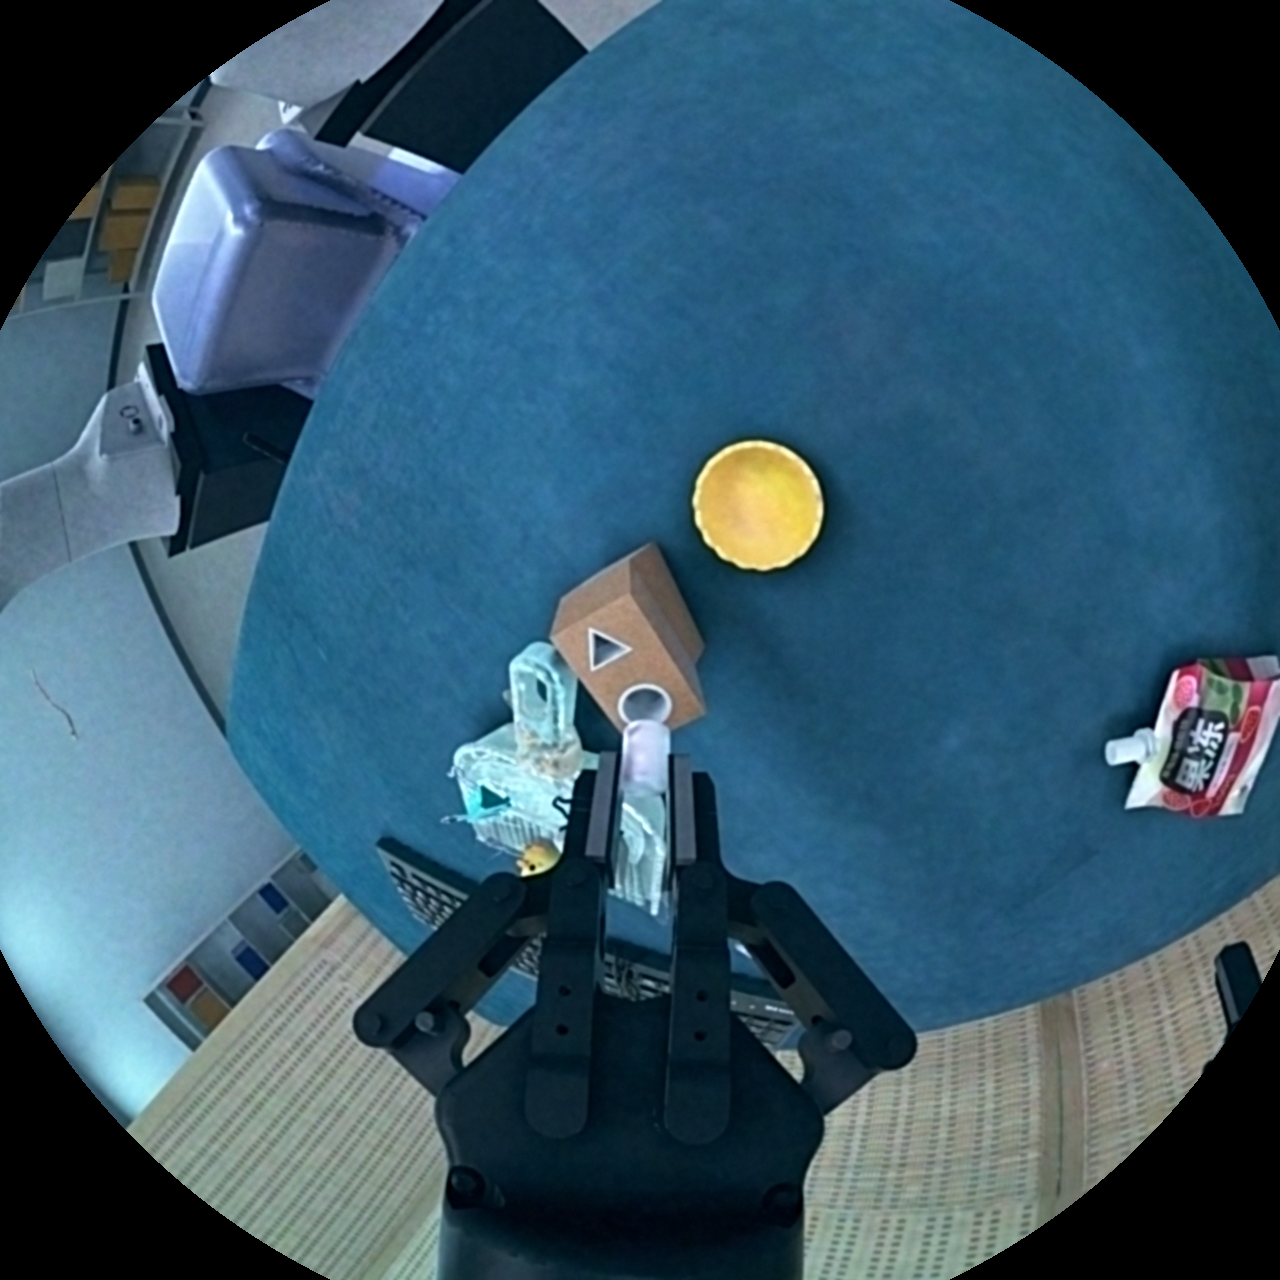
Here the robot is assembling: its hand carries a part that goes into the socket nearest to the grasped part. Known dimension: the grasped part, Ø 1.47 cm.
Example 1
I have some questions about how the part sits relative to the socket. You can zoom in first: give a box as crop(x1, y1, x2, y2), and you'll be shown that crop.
crop(570, 650, 750, 830)
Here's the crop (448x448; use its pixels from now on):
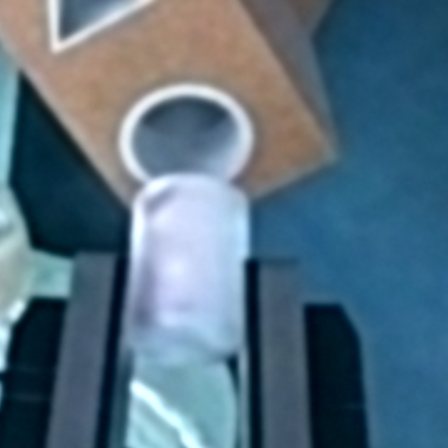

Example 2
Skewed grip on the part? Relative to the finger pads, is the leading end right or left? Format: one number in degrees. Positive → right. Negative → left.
0

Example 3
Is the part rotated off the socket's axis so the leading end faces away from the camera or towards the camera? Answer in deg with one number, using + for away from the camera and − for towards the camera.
-22
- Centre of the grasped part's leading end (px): [191, 199]
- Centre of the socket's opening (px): [186, 141]
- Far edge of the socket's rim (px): [189, 186]
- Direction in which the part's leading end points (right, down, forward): [0.04, -0.75, 0.66]
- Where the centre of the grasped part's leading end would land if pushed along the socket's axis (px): [187, 141]
